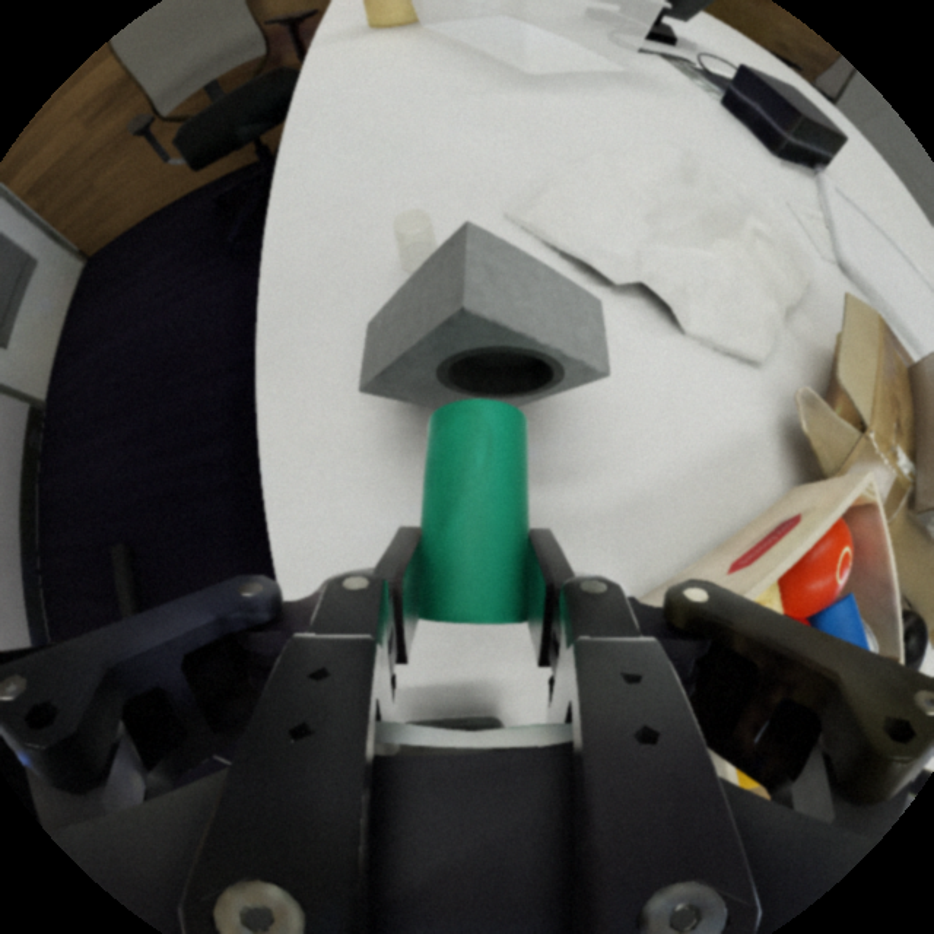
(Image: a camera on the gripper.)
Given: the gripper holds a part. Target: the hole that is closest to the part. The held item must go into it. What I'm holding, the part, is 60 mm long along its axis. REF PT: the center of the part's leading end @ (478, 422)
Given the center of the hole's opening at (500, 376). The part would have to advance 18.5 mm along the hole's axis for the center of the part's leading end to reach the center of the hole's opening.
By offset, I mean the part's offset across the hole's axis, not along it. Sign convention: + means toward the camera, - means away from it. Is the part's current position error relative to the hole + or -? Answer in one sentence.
The error is +.
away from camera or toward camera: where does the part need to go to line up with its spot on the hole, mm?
away from camera, 6 mm
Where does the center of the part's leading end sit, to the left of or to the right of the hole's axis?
Left
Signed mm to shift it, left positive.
-7 mm
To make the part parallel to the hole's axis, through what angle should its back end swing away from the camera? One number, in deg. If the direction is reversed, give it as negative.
10
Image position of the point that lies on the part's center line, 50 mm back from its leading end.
(473, 585)
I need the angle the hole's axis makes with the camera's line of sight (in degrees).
67°
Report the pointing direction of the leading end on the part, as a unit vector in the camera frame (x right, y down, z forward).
[0.03, -0.94, 0.35]
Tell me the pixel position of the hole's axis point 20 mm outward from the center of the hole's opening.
(499, 432)
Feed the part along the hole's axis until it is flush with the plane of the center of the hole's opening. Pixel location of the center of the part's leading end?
(479, 368)
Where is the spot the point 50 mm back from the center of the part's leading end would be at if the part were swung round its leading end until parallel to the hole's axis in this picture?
(473, 583)
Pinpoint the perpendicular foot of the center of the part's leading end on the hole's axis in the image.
(499, 427)
